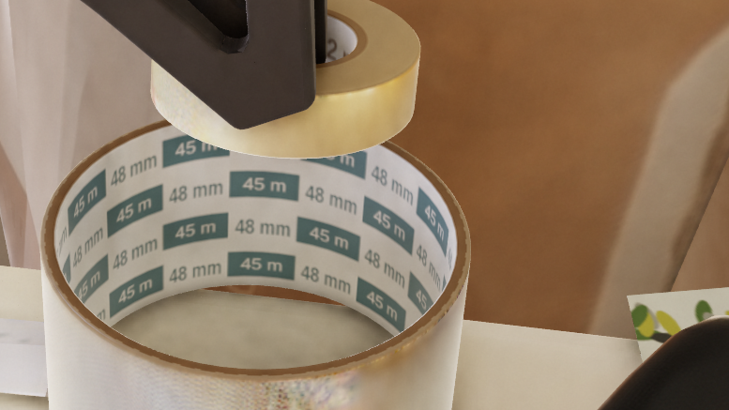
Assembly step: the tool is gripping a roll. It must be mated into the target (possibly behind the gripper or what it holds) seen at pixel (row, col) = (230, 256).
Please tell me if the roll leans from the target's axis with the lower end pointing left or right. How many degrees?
Left, 1.5°
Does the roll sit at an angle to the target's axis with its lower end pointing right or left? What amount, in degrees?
Left, 1.5°
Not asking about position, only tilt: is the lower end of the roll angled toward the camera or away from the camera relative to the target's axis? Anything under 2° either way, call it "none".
Toward
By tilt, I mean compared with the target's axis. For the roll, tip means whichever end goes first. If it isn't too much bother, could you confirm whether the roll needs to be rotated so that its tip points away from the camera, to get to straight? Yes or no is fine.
Yes
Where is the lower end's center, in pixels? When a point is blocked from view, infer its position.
[282, 97]
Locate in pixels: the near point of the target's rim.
[249, 367]
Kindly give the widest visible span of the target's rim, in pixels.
397 px
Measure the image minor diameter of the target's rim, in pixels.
251 px
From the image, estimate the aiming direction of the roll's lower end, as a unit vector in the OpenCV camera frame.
[-0.06, 0.88, 0.47]
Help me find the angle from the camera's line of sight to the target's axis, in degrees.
51.2°
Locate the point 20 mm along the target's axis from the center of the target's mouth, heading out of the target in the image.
[259, 144]
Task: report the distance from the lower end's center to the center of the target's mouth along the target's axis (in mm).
30.6 mm
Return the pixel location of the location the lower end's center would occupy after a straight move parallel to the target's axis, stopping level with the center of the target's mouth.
[276, 230]
